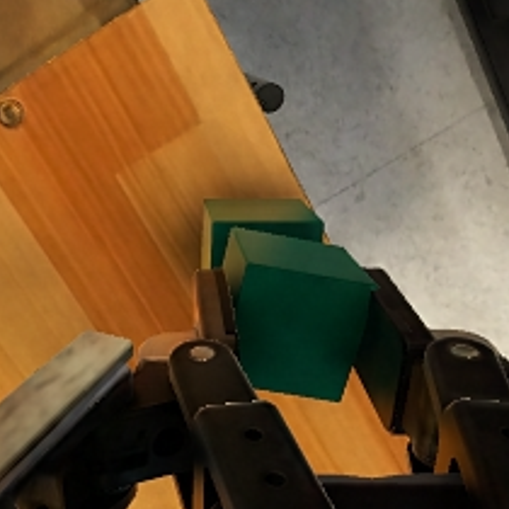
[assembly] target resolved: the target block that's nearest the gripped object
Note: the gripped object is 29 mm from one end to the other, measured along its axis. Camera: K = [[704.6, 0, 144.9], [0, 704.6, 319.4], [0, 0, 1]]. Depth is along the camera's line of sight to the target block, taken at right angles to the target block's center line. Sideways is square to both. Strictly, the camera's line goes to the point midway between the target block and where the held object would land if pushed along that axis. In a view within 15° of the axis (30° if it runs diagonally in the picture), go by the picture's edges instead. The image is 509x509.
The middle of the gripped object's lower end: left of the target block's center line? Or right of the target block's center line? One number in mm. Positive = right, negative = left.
0.3

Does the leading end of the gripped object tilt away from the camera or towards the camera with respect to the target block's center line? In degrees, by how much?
1 deg towards

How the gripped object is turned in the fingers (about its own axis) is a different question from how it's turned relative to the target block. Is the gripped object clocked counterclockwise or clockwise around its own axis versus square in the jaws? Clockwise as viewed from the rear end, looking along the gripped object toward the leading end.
clockwise

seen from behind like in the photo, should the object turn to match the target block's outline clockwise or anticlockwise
anticlockwise

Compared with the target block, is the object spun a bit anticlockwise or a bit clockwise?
clockwise

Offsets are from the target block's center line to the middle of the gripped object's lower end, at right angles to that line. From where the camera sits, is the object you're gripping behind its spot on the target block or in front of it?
Behind

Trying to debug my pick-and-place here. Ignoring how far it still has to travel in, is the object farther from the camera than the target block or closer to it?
Farther

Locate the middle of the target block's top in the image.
[265, 276]

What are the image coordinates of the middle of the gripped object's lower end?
[273, 290]

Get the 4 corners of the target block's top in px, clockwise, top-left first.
[211, 221], [325, 221], [315, 328], [207, 328]

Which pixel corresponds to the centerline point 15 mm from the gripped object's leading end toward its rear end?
[284, 312]

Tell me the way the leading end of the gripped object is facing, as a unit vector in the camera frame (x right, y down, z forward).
[0.00, -0.39, 0.92]

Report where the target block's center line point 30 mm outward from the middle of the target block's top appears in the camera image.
[286, 318]

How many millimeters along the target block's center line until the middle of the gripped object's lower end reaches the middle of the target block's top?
7.1 mm

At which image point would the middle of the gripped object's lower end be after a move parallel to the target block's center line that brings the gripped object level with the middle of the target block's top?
[269, 281]
